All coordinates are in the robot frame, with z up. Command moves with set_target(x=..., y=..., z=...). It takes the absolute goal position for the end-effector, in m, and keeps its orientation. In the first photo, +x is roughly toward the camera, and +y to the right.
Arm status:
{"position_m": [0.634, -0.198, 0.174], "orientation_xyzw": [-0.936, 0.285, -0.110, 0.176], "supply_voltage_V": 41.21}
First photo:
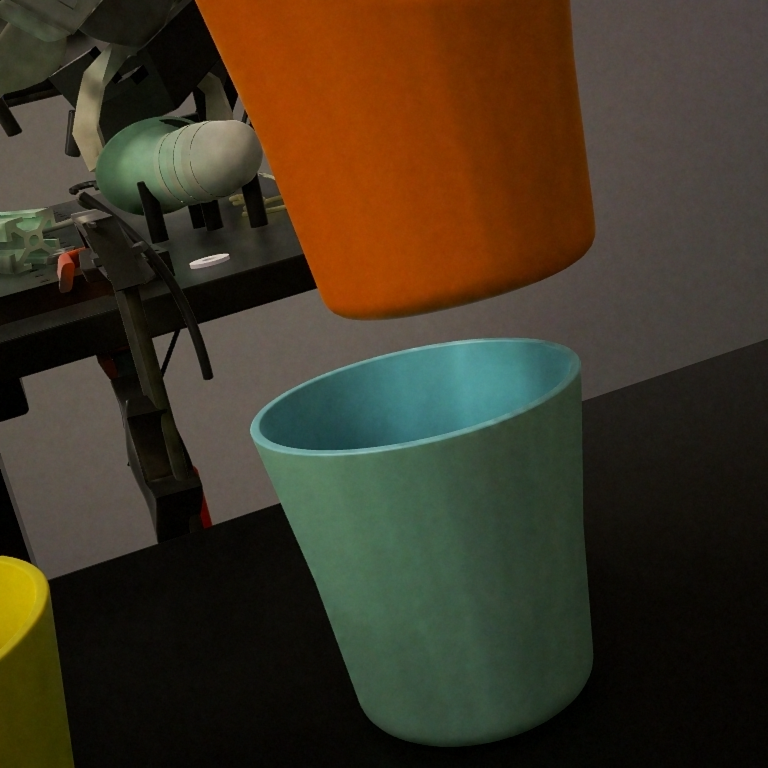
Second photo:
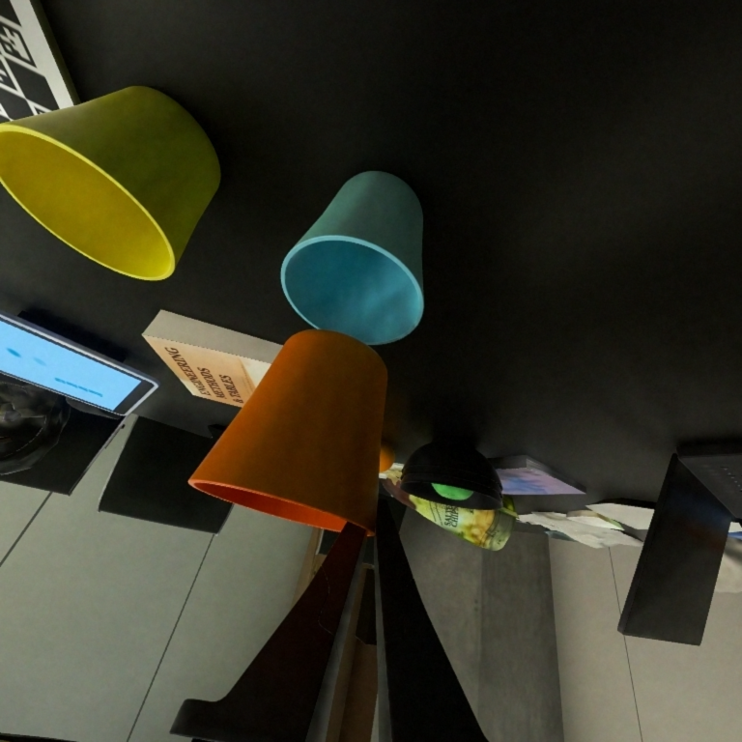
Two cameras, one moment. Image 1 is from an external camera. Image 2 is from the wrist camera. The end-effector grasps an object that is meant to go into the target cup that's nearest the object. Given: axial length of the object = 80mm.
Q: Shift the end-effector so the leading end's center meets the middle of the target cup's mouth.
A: set_target(x=0.619, y=-0.214, z=0.148)

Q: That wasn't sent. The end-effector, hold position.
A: set_target(x=0.634, y=-0.198, z=0.174)
